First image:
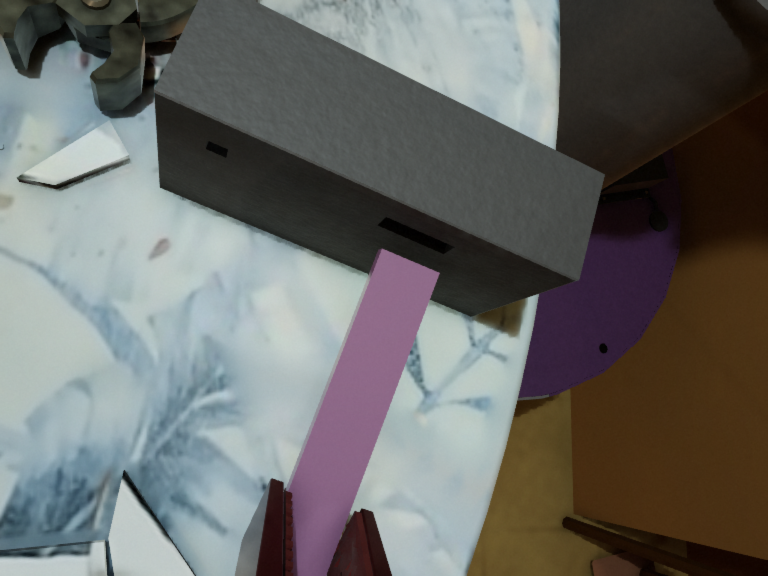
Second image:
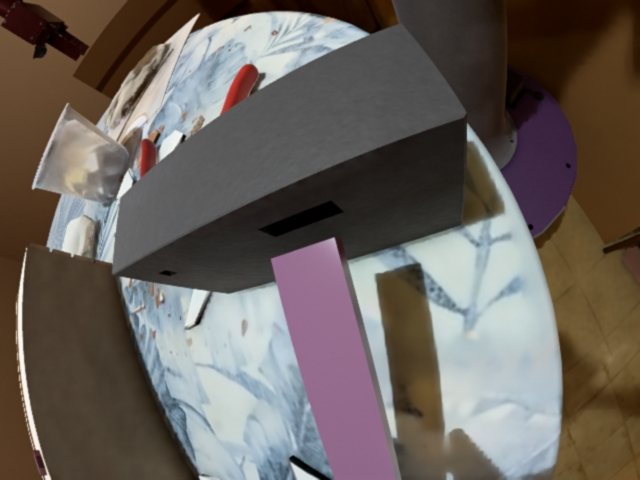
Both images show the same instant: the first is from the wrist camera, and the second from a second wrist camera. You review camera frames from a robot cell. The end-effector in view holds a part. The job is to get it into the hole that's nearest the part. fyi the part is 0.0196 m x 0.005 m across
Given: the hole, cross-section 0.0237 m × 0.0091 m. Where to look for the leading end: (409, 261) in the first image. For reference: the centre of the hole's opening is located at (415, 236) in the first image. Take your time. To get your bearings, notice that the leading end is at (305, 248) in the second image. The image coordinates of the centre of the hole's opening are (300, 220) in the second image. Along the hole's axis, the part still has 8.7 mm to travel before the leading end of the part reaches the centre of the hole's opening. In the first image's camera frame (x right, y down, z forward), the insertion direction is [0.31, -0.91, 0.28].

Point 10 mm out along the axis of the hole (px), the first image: (406, 264)
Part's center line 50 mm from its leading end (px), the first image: (350, 415)
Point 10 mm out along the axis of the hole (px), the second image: (305, 254)
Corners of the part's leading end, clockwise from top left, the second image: (270, 258), (334, 237), (341, 238), (280, 258)
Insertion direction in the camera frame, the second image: [-0.17, -0.93, 0.34]
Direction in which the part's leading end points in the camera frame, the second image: [-0.25, -0.95, 0.17]
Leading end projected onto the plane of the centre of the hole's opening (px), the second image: (300, 219)
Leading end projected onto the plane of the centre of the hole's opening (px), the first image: (417, 236)

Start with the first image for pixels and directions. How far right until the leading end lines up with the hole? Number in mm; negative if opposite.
-0.4

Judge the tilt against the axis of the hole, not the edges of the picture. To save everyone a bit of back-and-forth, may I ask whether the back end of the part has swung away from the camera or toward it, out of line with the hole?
Away

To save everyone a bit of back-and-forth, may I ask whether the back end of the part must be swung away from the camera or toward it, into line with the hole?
Toward

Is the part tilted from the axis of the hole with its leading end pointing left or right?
Right

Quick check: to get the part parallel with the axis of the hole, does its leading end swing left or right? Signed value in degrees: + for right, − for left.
-2.6
